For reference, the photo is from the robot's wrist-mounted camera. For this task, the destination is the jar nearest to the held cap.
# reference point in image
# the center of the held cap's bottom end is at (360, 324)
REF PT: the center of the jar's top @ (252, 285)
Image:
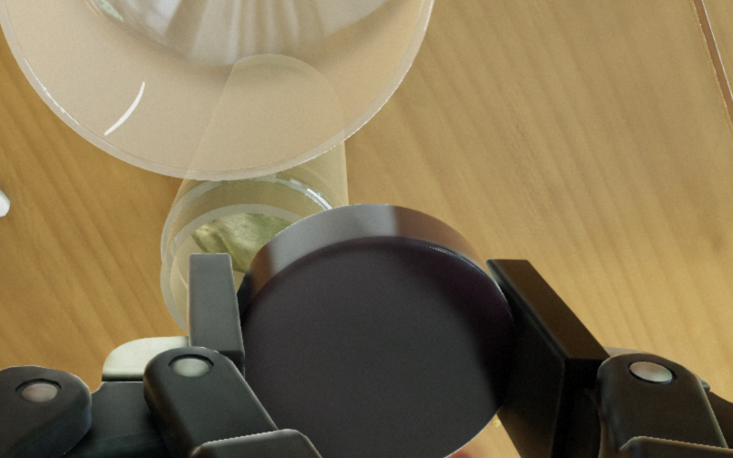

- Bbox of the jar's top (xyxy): [160, 204, 345, 359]
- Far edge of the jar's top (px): (252, 361)
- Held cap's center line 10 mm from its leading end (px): (371, 359)
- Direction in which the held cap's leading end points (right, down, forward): [0.02, -0.41, 0.91]
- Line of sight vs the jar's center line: 33°
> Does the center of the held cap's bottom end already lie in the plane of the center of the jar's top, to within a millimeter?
No
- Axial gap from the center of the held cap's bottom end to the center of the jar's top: 35.9 mm
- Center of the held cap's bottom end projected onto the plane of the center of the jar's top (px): (352, 218)
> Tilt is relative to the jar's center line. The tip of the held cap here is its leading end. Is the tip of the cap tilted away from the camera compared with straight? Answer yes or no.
yes
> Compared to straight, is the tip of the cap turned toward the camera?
No
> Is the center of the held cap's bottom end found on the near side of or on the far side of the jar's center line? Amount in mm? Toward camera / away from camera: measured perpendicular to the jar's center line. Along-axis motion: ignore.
Near side, 16.3 mm
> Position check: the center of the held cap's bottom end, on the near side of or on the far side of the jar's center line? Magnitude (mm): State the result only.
Near side, 16.3 mm
